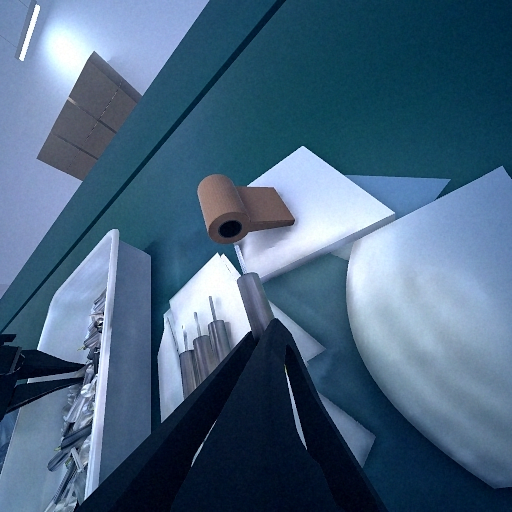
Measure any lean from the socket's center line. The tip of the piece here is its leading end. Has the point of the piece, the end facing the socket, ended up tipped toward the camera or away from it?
Toward the camera
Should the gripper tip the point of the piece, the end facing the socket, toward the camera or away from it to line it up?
Away from it
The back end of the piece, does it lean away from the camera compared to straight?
Yes
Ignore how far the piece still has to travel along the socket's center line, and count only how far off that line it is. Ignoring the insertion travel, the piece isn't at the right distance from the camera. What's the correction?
Bring it closer to the camera.
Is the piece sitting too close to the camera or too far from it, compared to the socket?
Too far
